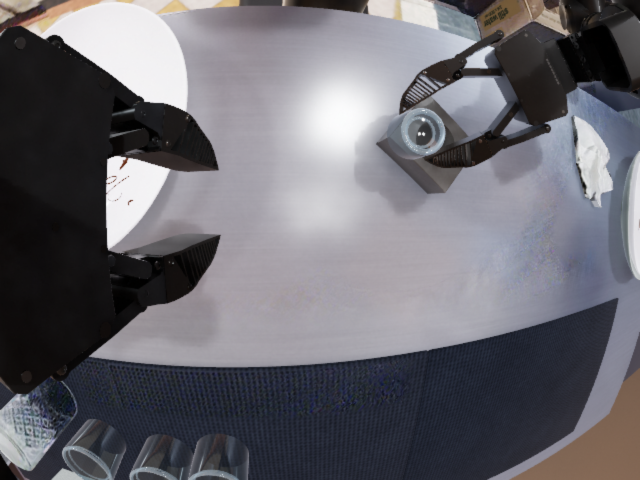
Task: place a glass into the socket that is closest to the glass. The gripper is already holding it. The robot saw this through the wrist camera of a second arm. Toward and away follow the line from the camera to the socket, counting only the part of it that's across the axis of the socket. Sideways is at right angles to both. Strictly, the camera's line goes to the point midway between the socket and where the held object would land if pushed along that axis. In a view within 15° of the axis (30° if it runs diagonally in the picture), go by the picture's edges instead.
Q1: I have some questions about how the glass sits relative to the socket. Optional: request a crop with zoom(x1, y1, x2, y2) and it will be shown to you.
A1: zoom(330, 40, 500, 210)
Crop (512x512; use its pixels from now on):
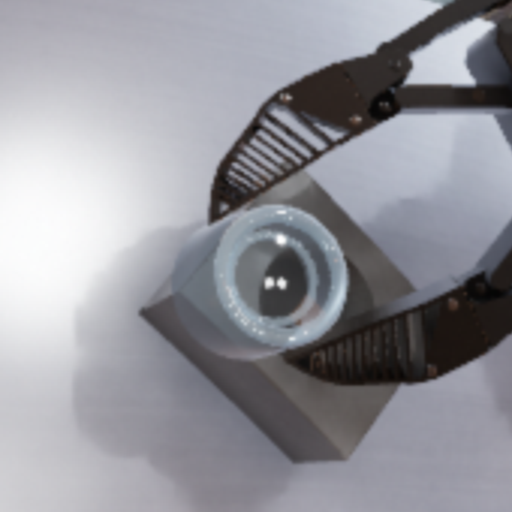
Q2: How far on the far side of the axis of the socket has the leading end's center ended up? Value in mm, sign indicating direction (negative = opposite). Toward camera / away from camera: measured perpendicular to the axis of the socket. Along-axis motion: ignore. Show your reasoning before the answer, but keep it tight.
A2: Leading end at x=241, y=288, socket at x=319, y=309
Gap along the axis ≈ 11.7 mm
Pushed straight in, it lands at x=227, y=294
Its miss has a component of 79.7 px to the near side
Scale that way ≈ 2.3 px/mm
Offset = 79.7 / 2.3 = 34.7 mm
=> -34.7
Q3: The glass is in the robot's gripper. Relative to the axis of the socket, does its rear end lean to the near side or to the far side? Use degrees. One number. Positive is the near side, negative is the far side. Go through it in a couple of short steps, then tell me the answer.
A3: If it were straight, the glass would be seen about 29° from end-on
It's seen about 19° from end-on
Its rear end leans 29 - 19 = 10° to the near side, so its leading end points to the far side
=> 10
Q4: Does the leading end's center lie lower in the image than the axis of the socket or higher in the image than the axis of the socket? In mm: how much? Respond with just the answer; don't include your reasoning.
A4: 17.2 mm higher
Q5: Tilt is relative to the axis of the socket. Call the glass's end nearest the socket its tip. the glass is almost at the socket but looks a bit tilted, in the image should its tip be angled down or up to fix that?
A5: its tip should be angled down.
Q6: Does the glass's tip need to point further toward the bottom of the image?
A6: Yes
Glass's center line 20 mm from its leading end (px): x=260, y=282
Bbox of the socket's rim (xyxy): [259, 242, 375, 377]
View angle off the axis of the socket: 33 deg
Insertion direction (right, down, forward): [-0.15, -0.12, 0.98]
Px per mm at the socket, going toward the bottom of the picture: 2.7
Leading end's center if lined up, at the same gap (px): x=335, y=303
